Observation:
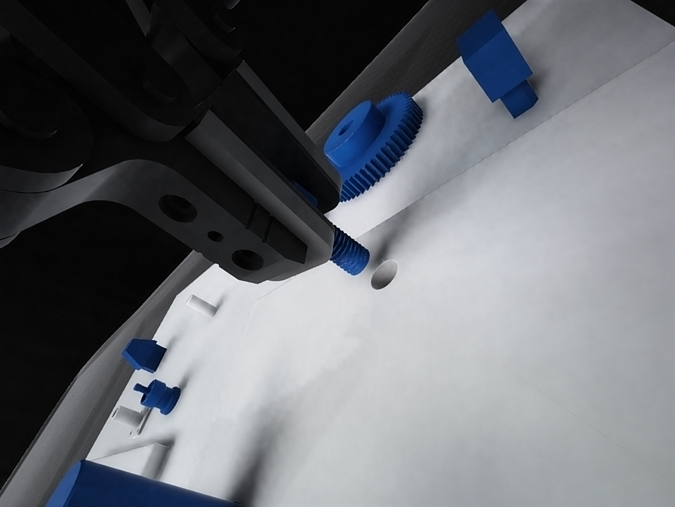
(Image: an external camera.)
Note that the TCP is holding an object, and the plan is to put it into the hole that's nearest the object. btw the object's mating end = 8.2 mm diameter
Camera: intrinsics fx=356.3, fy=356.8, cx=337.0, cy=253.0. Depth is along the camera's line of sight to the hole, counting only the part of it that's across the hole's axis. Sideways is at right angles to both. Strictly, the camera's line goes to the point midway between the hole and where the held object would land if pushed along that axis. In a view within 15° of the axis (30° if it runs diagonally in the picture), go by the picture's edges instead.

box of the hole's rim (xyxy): [371, 259, 397, 289]
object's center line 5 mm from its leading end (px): (346, 252)
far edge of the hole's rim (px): (376, 268)
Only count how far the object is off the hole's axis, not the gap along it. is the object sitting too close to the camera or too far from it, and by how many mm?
too far from the camera, 4.7 mm
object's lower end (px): (359, 262)
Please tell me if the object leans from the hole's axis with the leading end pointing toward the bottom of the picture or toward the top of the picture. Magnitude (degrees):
up, 2°
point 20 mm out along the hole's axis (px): (328, 230)
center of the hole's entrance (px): (383, 274)
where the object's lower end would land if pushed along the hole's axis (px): (372, 272)
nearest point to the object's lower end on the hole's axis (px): (370, 263)
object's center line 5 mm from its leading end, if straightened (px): (346, 252)
